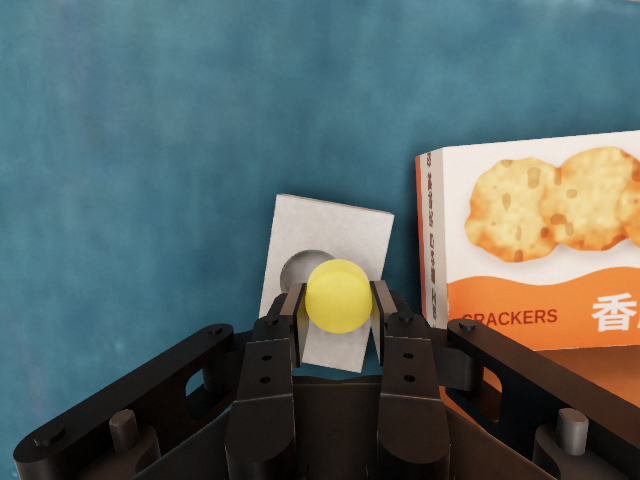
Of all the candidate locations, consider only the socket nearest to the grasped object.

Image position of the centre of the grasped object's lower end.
[338, 288]
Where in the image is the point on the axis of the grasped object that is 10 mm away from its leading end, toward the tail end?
[338, 296]
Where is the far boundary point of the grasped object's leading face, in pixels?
[334, 317]
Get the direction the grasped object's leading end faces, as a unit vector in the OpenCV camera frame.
[0.04, -0.23, 0.97]
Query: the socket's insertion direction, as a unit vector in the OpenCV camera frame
[0.05, -0.17, 0.98]
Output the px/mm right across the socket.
1.9
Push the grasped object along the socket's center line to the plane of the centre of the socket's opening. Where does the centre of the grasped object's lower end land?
[338, 282]
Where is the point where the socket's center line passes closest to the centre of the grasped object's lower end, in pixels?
[311, 289]
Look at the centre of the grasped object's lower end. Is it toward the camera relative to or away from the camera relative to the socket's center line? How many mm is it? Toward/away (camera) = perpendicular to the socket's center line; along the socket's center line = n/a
1.7 mm toward
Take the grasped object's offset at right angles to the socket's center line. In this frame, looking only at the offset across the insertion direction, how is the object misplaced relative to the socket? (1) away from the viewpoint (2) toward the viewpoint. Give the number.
2
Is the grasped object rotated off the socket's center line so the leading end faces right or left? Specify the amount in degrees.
1° left
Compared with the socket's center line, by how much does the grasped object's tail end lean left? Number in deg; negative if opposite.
-1
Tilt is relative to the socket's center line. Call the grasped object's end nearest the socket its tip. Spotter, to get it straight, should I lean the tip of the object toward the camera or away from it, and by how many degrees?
Away from the camera, 3°
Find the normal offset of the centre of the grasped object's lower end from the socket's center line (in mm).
13.4
